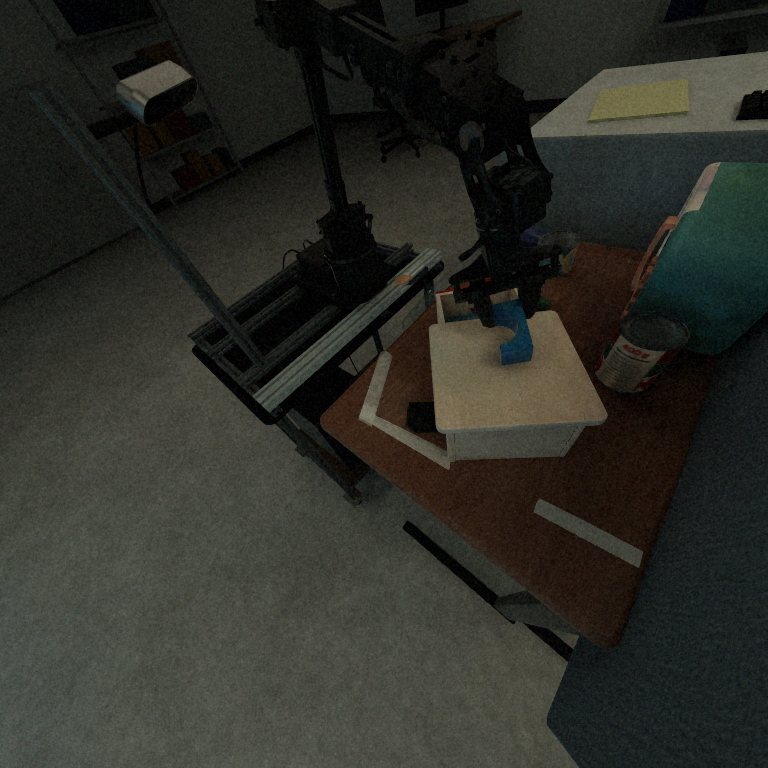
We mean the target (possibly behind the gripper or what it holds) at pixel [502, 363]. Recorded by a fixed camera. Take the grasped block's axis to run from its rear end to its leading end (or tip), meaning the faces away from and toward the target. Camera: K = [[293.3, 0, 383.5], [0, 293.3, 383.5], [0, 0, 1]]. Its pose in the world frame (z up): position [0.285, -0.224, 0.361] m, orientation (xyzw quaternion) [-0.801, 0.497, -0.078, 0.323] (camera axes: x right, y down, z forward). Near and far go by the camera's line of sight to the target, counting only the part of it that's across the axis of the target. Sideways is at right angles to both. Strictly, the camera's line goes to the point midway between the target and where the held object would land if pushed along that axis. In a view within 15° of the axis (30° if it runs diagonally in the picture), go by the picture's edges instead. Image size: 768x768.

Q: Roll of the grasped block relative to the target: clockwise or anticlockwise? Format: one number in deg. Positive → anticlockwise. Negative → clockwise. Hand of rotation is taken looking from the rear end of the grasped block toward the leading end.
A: 0
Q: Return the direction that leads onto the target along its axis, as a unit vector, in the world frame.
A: [0.00, 0.00, -1.00]
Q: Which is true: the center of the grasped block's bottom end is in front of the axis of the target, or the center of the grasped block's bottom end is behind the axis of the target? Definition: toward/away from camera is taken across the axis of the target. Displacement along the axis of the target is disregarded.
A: Behind
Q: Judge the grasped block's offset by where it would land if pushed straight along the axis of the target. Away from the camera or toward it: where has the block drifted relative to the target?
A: Away from it
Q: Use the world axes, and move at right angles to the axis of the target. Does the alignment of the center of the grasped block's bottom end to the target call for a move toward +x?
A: No
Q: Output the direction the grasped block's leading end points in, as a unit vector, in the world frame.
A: [0.26, -0.03, -0.97]
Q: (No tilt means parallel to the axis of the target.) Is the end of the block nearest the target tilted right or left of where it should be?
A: right
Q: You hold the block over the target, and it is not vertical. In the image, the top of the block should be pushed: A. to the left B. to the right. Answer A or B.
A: B
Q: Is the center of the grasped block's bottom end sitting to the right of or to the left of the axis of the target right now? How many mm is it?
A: Right, 3 mm
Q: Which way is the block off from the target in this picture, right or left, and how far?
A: Right, 3 mm
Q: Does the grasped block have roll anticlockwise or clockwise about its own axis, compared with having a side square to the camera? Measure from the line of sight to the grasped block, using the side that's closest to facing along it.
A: Anticlockwise
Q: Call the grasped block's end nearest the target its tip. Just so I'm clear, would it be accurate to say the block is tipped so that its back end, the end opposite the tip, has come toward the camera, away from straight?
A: Yes
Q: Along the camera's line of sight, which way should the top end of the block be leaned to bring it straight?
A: Away from the camera
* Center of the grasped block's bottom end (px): (510, 339)
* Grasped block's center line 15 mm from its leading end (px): (510, 332)
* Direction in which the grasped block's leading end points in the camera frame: [0.34, 0.39, 0.86]
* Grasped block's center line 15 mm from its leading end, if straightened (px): (512, 329)
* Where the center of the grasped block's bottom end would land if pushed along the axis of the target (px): (509, 346)
